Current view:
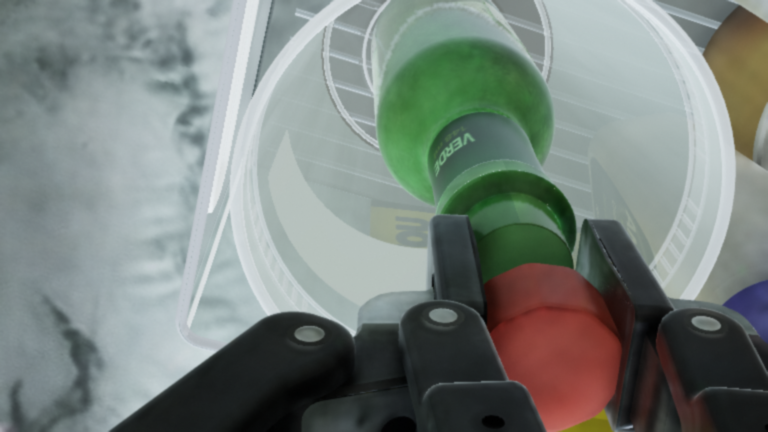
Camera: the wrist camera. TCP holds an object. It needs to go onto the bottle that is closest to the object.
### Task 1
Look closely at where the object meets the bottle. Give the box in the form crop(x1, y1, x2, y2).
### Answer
crop(420, 160, 670, 410)
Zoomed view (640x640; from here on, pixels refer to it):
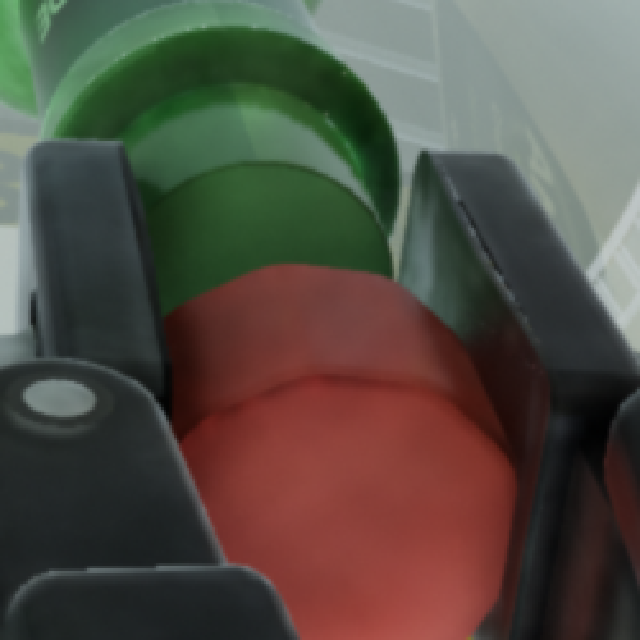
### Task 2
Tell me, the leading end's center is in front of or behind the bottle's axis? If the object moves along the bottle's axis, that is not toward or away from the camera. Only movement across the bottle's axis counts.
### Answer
behind
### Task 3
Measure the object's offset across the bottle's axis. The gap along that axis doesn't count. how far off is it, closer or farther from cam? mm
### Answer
farther, 2.1 mm
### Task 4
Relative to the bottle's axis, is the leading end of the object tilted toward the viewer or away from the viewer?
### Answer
away
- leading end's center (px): x=294, y=421
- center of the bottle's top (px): x=251, y=292
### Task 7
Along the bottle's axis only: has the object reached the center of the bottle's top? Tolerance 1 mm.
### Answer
no
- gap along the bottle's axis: 14.2 mm
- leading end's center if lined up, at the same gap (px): x=286, y=395
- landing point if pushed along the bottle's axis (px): x=259, y=316
